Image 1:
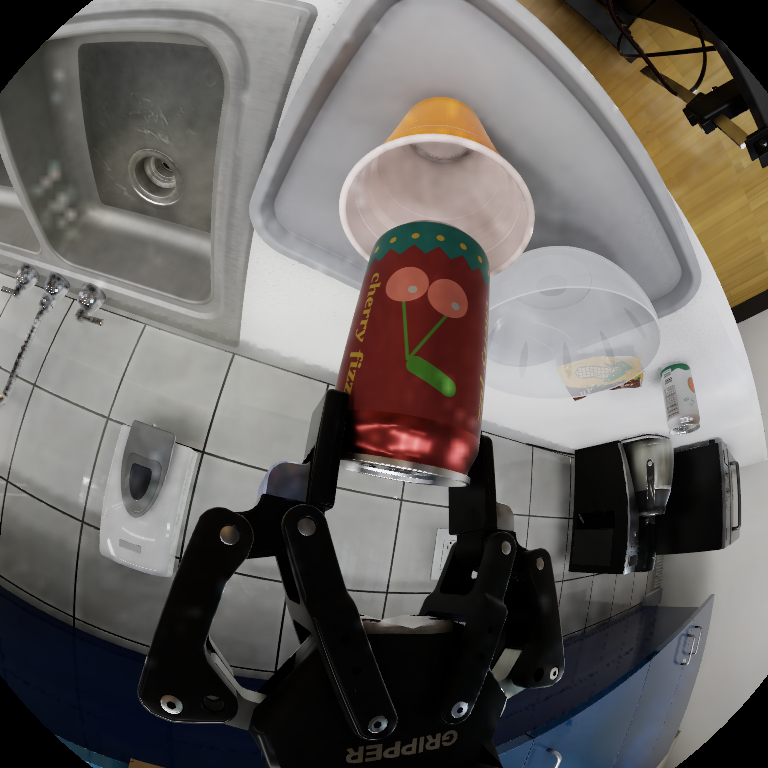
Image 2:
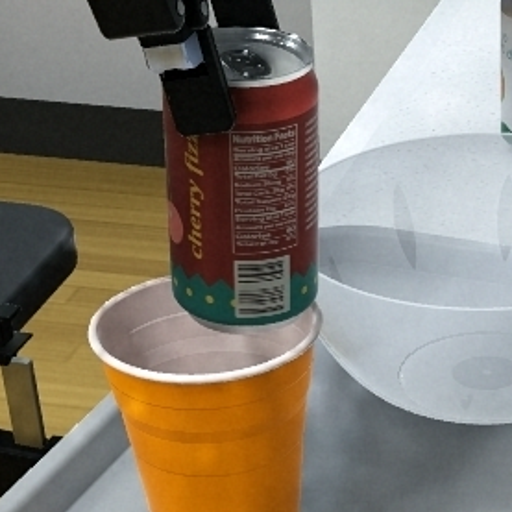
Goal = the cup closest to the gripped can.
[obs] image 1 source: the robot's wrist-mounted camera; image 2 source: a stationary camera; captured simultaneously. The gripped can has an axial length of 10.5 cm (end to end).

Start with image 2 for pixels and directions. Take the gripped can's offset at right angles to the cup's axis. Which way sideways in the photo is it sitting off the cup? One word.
right

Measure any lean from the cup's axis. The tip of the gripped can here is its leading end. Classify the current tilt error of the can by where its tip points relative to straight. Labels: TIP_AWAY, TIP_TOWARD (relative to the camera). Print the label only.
TIP_AWAY

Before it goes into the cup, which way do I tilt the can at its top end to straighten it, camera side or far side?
Far side

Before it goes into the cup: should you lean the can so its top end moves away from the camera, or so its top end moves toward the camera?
away

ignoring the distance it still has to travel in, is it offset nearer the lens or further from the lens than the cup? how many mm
further from the lens, 1.2 mm

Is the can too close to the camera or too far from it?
Too far

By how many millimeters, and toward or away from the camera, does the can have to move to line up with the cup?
1.2 mm toward the camera.

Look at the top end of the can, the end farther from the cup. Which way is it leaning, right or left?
Right
